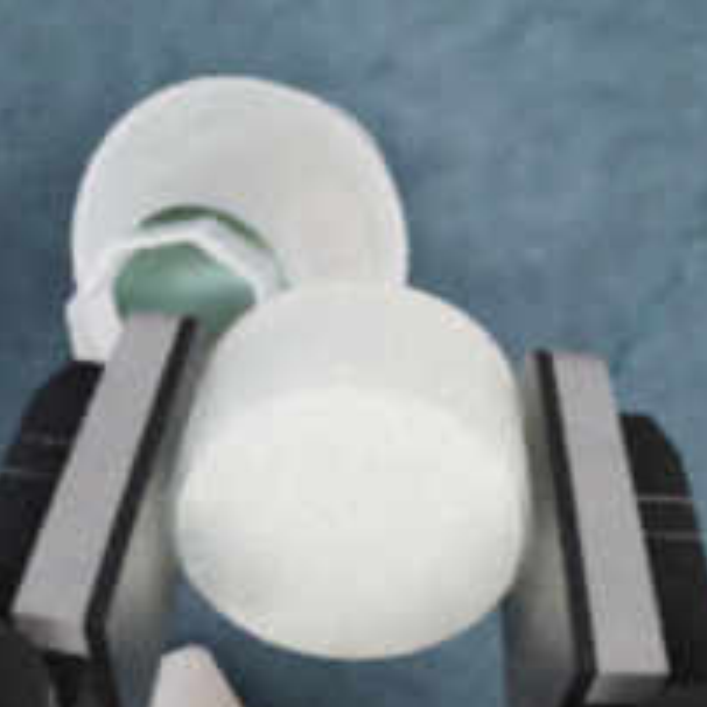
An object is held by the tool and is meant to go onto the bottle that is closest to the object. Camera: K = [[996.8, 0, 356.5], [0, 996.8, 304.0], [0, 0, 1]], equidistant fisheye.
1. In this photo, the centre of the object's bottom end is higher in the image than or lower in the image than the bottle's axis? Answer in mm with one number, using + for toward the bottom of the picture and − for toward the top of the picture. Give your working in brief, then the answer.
Leading end at (356, 425), bottle at (169, 336)
Gap along the axis ≈ 21.4 mm
Pushed straight on, it lands at (359, 370)
Its miss has a component of 33.0 px toward the bottom of the picture
Scale that way ≈ 8.33 px/mm
Offset = 33.0 / 8.33 = 4.0 mm
=> 4.0
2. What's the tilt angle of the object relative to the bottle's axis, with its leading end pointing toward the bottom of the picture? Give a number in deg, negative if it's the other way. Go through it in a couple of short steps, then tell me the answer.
Leading end at (356, 425)
10 mm back along its center line: (352, 491)
If it were straight, that would be at (355, 460)
The difference has a component of 33.0 px toward the bottom of the picture
At about 10.71 px/mm, that's 33.0 / 10.71 = 3.1 mm
Its rear end leans asin(3.1 / 10) = 18° that way, so its leading end points toward the top of the picture
=> -18
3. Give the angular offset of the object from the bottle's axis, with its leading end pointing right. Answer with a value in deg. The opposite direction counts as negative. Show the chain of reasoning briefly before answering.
Leading end at (356, 425)
10 mm back along its center line: (352, 491)
If it were straight, that would be at (355, 460)
The difference has a component of 3.1 px left
At about 11.49 px/mm, that's 3.1 / 11.49 = 0.3 mm
Its rear end leans asin(0.3 / 10) = 2° that way, so its leading end points right
=> 2
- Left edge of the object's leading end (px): (194, 421)
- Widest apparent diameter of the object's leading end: 326 px
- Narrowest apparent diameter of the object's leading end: 267 px
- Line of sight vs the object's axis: 36°
